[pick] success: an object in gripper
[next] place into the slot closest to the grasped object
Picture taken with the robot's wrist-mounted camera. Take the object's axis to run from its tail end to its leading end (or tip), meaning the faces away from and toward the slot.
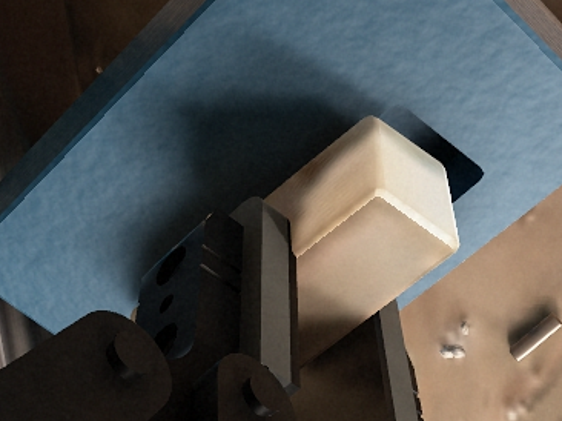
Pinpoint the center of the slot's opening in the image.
[308, 253]
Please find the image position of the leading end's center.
[279, 243]
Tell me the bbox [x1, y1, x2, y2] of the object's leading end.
[128, 104, 448, 358]
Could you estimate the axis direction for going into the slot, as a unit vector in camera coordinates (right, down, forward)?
[0.02, -0.53, 0.85]
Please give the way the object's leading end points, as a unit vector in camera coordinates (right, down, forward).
[-0.01, -0.63, 0.78]
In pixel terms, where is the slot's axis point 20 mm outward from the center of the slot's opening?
[306, 326]
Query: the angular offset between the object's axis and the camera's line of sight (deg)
40 degrees
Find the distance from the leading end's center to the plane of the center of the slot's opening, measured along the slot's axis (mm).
3.0 mm
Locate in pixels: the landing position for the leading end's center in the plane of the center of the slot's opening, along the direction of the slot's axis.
[280, 233]
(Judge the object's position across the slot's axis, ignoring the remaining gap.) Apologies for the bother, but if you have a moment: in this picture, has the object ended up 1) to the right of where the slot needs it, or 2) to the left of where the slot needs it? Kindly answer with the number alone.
2
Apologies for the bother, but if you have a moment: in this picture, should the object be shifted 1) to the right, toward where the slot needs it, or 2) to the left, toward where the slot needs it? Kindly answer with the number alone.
1
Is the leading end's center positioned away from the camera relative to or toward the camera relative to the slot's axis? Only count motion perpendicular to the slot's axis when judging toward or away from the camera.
Toward
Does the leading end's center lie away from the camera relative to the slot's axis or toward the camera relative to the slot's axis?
Toward
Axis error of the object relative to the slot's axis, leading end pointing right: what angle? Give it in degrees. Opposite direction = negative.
-2
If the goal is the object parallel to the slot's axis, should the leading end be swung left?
No
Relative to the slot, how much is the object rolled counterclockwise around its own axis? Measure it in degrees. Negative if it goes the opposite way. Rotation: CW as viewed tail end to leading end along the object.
0
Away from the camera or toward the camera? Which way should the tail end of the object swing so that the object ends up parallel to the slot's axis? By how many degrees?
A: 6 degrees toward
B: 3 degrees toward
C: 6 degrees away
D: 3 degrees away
A
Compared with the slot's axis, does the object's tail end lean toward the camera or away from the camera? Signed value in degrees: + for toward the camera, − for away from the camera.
-6
